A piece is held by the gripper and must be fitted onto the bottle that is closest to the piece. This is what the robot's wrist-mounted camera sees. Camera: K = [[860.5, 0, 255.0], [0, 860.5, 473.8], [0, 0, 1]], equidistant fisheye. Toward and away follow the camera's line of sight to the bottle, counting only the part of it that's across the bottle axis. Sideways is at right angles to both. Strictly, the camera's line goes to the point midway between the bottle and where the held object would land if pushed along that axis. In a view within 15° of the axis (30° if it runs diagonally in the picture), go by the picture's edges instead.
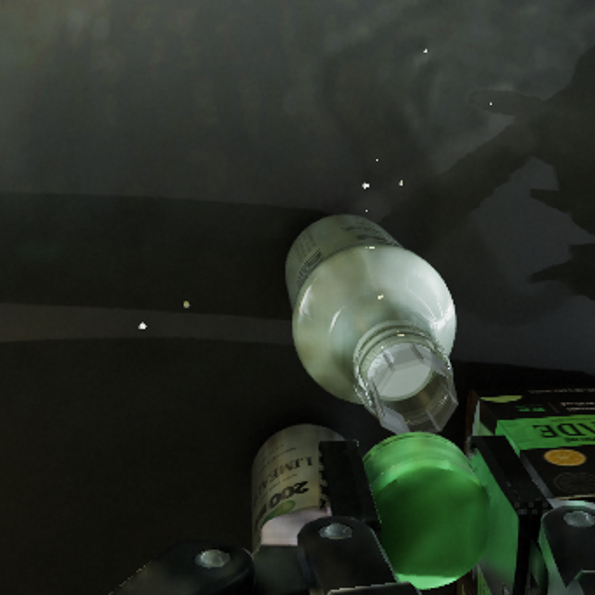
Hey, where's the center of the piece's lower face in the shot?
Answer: (412, 490)
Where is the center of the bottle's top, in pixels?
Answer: (416, 399)
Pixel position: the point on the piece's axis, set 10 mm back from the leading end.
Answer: (421, 513)
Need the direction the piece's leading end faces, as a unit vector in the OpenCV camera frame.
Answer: [-0.01, -0.41, 0.91]
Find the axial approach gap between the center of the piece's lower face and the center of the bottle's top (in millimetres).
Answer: 34.0
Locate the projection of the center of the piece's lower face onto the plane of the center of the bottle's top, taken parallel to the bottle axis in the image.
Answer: (386, 427)
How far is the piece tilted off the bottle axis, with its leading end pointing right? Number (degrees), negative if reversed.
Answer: 0
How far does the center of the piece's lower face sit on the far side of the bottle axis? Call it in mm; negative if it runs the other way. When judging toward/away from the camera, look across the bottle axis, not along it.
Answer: +3.0
